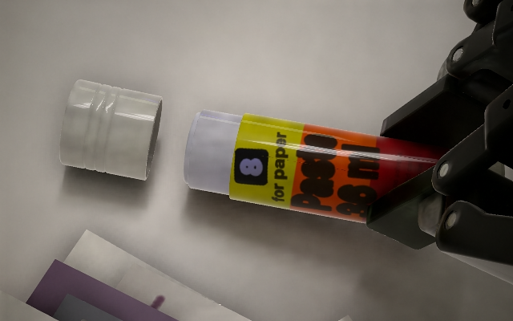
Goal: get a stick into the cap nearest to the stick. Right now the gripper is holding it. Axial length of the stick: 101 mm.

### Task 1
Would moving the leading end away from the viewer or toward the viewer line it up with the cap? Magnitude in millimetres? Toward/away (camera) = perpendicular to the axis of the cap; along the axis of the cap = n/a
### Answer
Can't tell exactly from this view: probably between 6.0 mm toward and 13.0 mm away. A closer look or another angle would help.
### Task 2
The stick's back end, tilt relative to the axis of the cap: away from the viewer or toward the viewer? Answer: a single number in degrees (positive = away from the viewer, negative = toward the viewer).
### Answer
-7.2
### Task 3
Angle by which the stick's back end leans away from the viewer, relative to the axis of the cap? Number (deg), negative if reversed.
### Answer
-7.2
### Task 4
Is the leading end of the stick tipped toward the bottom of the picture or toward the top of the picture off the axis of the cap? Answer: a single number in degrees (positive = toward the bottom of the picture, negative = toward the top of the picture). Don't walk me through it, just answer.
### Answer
+1.3
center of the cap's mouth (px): (154, 138)
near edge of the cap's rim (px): (150, 137)
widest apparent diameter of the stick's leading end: 72 px
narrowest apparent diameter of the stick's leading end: 11 px
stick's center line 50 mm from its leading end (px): (338, 173)
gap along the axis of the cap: 13.0 mm
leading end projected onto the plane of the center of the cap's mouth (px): (153, 140)
